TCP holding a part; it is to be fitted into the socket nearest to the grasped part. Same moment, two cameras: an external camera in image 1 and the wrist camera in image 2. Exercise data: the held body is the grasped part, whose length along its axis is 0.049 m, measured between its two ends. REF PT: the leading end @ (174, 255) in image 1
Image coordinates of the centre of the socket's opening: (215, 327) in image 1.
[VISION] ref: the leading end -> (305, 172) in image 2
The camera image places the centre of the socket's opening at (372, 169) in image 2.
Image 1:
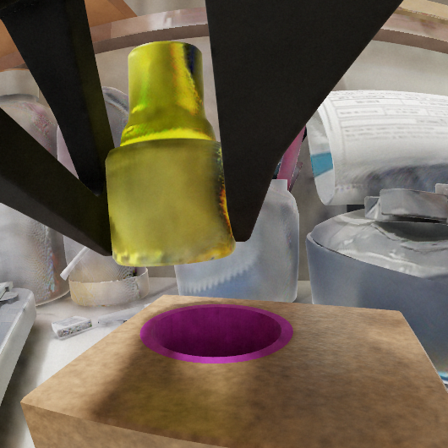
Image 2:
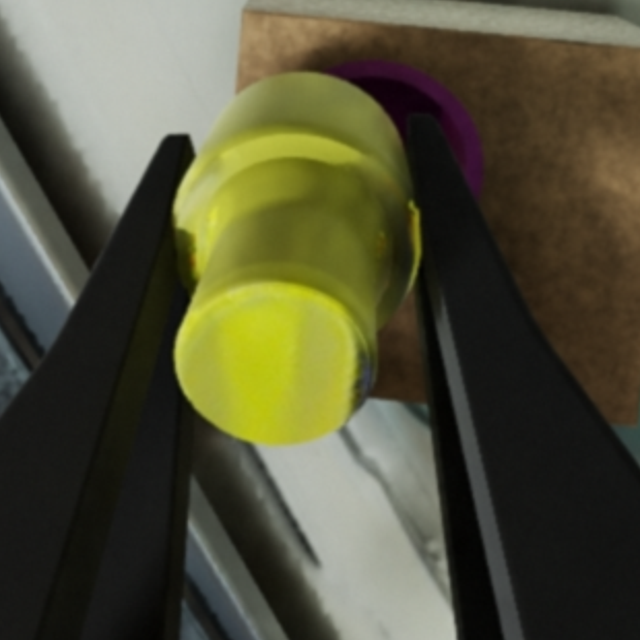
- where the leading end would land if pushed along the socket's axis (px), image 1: (177, 318)
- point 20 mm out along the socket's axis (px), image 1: (213, 237)
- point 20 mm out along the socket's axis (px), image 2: (380, 221)
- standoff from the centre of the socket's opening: 15.3 mm
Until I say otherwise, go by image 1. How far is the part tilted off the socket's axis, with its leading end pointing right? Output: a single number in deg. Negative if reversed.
1
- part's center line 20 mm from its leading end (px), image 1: (168, 168)
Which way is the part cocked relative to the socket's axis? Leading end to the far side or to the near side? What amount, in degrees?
1 degree to the near side
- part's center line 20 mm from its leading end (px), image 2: (296, 230)
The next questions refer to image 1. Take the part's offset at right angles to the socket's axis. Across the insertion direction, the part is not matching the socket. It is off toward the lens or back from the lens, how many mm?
Back from the lens, 7.2 mm.
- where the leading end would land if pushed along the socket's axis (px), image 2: (307, 138)
